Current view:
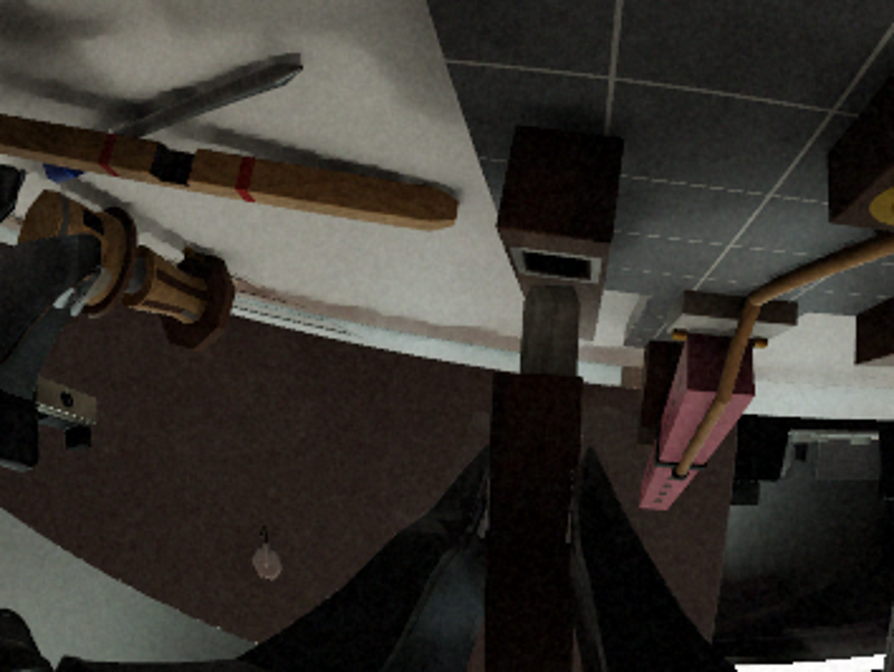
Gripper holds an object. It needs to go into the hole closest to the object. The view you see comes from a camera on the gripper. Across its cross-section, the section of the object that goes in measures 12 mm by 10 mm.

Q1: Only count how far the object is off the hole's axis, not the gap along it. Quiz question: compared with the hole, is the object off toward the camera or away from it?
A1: Away from it

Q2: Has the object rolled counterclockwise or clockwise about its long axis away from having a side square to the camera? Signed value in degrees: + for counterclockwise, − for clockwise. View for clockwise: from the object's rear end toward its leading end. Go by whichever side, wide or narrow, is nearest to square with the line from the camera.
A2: 3

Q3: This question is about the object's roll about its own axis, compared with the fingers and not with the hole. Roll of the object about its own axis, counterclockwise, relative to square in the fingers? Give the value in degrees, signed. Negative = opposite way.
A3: -2

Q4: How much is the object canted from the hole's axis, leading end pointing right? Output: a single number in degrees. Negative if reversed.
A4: -5
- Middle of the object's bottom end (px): (554, 289)
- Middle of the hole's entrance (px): (556, 266)
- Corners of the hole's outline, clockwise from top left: (522, 251), (588, 260), (587, 279), (528, 271)
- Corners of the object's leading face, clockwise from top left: (529, 283), (577, 285), (577, 295), (533, 293)
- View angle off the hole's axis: 75°
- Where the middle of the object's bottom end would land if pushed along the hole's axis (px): (556, 272)
